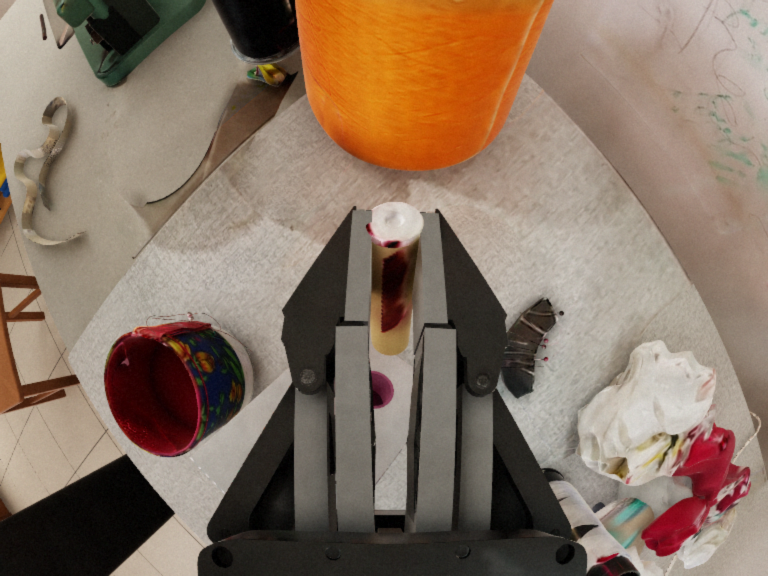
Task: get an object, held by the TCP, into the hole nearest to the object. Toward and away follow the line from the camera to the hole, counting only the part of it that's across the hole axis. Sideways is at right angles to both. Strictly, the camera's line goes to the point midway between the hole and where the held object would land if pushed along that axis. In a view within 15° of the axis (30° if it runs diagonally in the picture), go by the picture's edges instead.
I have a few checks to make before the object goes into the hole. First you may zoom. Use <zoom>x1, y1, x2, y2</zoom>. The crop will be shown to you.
<zoom>300, 250, 500, 450</zoom>
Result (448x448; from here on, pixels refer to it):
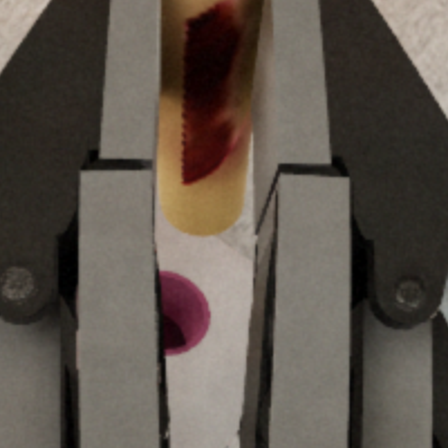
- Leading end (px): [202, 199]
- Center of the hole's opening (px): [164, 311]
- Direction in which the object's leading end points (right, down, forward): [0.00, 0.61, 0.79]
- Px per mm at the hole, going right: 4.3
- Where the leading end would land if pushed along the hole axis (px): [165, 282]
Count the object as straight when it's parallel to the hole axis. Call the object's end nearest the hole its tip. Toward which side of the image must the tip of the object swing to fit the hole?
Left
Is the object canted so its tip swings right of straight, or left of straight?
Right
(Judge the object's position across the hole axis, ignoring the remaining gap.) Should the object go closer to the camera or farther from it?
Closer
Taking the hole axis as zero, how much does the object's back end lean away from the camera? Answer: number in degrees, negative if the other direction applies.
-10.2
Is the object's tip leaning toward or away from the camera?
It's leaning away from the camera.
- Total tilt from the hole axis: 14.6°
